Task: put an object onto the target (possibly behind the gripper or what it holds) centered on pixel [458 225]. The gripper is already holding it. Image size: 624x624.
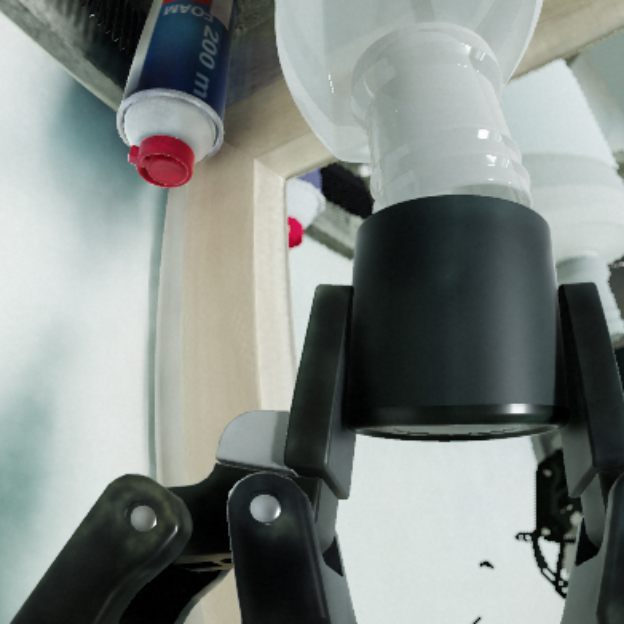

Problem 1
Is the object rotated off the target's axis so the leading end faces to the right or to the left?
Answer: right
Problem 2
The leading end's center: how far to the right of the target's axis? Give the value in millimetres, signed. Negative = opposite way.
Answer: -2.0
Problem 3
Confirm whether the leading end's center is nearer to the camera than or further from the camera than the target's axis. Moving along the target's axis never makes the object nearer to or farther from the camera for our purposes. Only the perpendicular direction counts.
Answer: nearer
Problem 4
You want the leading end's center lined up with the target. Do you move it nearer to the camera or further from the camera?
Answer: further
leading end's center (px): (453, 242)
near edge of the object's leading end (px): (440, 192)
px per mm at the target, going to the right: 4.5
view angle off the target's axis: 63°
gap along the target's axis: 4.8 mm
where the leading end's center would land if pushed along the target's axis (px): (448, 222)
